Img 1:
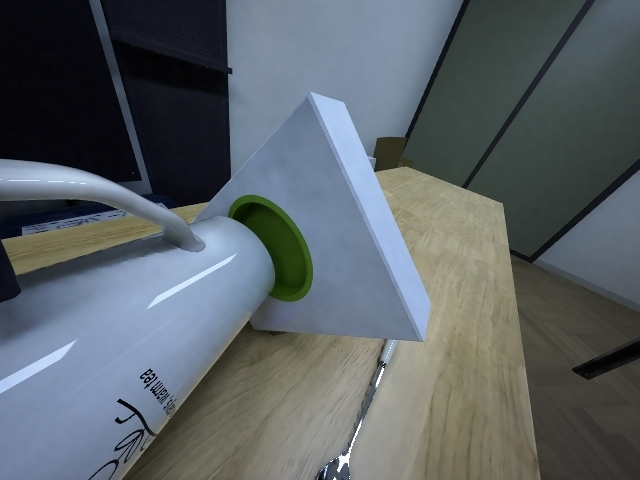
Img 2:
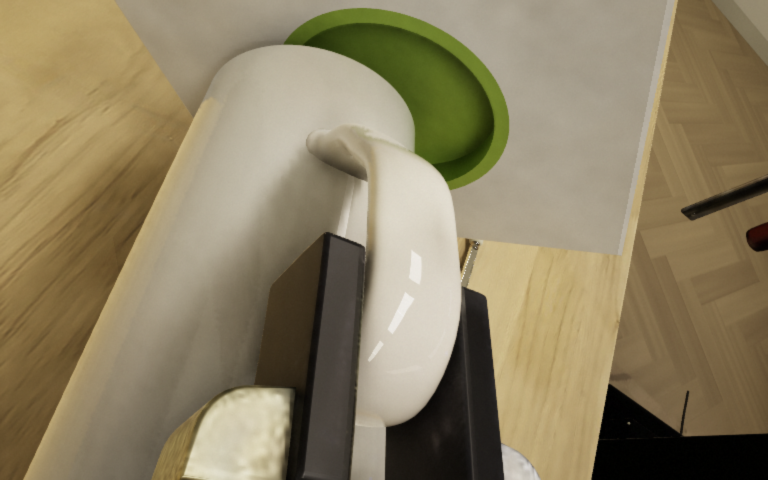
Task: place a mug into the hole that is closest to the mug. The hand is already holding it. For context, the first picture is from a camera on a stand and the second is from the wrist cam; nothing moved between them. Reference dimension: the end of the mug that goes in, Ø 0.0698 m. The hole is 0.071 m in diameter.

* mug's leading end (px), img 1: (236, 259)
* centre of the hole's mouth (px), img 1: (265, 253)
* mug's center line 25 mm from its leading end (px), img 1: (207, 279)
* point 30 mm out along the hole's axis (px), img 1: (226, 275)
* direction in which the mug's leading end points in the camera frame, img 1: [0.38, -0.42, 0.82]
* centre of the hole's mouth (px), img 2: (387, 116)
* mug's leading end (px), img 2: (313, 122)
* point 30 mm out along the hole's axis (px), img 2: (360, 184)
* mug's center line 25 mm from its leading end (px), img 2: (299, 183)
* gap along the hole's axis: 8 mm
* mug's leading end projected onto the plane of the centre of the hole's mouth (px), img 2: (322, 105)
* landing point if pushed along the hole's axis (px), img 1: (246, 254)

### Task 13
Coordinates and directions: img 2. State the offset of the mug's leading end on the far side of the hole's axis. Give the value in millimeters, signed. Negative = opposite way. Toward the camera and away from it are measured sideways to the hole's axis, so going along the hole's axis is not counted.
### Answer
9

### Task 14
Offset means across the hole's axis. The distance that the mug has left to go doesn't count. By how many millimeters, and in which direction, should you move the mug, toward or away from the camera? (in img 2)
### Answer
9 mm toward the camera

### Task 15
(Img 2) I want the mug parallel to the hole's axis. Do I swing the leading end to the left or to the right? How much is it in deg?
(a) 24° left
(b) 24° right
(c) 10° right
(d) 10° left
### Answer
c

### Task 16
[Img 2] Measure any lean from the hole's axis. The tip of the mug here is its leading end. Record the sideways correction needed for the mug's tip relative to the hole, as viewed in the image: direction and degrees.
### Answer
Right, 10°

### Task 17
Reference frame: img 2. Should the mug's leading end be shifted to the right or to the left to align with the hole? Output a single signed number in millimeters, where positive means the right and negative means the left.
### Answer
22

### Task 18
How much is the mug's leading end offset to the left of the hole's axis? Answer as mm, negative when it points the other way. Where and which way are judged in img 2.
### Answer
22
